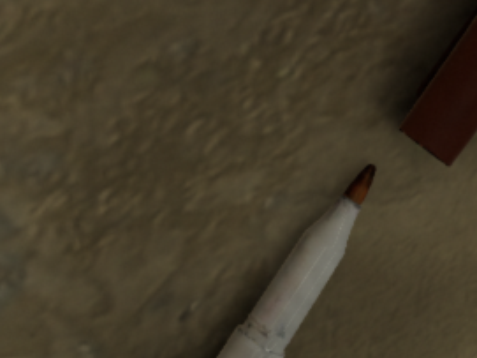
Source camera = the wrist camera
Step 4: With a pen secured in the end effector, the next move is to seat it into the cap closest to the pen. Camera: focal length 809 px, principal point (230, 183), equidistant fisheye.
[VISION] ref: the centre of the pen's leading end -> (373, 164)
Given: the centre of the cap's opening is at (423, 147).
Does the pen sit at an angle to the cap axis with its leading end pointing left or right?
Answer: left

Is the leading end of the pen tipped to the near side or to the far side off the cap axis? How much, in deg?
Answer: far side, 4.1°

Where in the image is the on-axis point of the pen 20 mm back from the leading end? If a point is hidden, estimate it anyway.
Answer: (312, 262)

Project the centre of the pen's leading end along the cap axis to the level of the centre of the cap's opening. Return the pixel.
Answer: (399, 130)

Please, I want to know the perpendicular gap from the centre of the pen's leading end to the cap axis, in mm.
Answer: 7.3 mm
